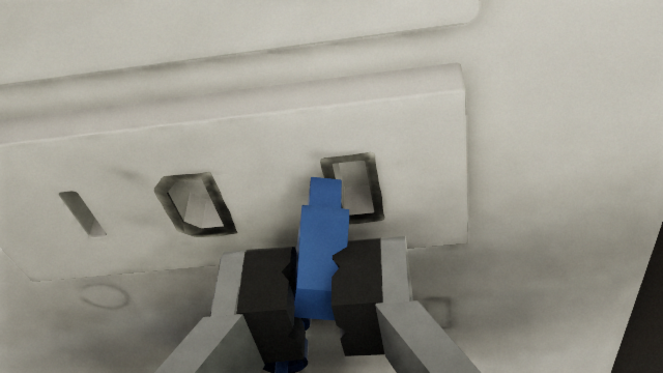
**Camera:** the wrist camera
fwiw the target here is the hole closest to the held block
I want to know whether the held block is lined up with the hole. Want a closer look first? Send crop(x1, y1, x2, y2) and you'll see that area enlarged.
crop(180, 80, 450, 350)
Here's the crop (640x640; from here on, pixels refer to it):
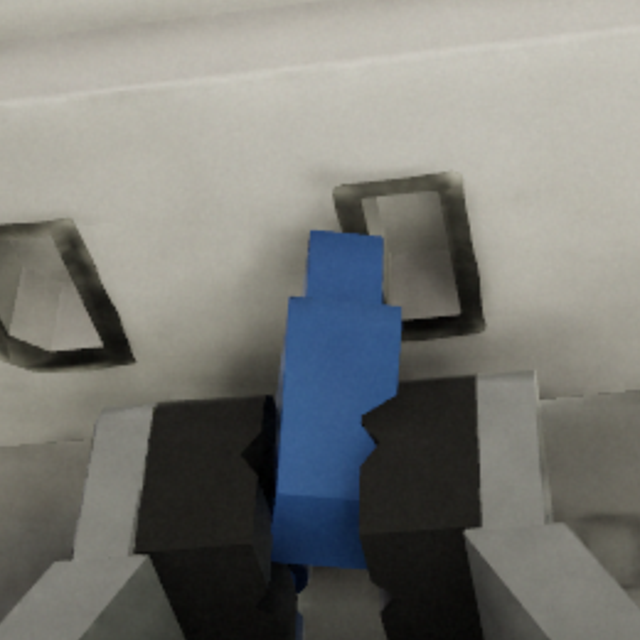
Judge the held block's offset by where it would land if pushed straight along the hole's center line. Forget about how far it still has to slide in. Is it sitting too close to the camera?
No
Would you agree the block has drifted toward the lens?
No
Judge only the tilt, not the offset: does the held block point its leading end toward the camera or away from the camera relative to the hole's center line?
Away
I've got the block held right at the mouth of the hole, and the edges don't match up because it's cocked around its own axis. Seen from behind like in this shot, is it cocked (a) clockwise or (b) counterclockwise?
a
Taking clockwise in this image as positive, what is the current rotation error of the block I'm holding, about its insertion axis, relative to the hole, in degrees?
+16°
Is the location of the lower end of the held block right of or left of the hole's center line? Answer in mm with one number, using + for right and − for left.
-7
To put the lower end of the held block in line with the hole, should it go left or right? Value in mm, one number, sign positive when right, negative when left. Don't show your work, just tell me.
7
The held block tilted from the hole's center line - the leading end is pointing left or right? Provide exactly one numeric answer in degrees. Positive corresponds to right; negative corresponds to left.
1
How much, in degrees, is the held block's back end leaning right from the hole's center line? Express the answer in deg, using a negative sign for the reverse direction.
-1
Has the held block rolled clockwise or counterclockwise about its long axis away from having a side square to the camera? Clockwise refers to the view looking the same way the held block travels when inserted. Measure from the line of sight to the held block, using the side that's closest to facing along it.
Clockwise
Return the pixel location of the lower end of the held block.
[336, 302]
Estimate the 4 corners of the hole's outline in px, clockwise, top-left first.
[357, 198], [439, 189], [463, 320], [389, 327]
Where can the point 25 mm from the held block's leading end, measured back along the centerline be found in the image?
[327, 521]
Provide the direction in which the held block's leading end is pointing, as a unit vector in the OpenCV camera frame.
[0.02, -0.70, 0.71]
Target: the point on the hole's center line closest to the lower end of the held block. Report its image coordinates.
[413, 294]
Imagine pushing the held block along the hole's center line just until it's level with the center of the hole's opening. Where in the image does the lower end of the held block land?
[336, 270]
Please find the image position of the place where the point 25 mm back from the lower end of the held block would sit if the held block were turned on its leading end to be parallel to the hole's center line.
[330, 534]
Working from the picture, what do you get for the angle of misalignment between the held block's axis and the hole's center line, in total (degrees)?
4°
